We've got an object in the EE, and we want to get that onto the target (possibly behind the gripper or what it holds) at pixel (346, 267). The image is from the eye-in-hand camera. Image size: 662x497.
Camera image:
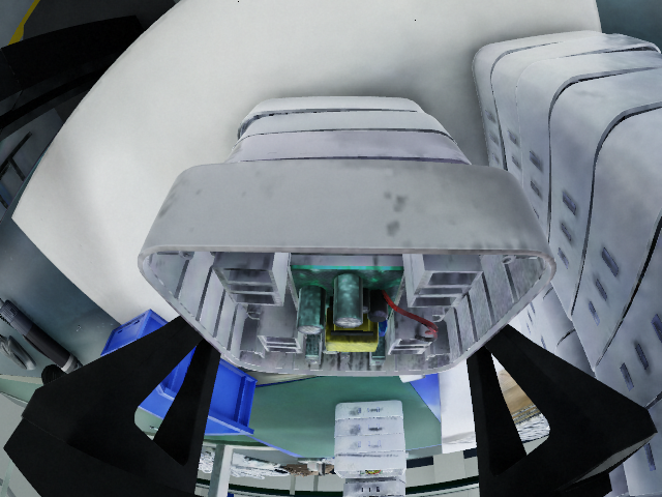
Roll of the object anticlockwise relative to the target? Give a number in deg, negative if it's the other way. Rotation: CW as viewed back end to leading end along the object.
-0.9
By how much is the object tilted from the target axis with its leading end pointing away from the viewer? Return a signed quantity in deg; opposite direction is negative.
-12.8
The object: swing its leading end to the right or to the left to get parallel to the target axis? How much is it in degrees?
0.7° left
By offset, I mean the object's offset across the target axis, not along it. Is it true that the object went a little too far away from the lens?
No
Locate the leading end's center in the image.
(346, 272)
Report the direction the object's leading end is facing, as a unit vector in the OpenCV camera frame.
[0.04, -0.81, 0.58]
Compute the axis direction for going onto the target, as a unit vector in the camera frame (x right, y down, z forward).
[0.03, -0.66, 0.75]
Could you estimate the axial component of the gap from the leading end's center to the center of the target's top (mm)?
14.6
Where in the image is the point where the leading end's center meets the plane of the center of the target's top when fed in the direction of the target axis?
(346, 243)
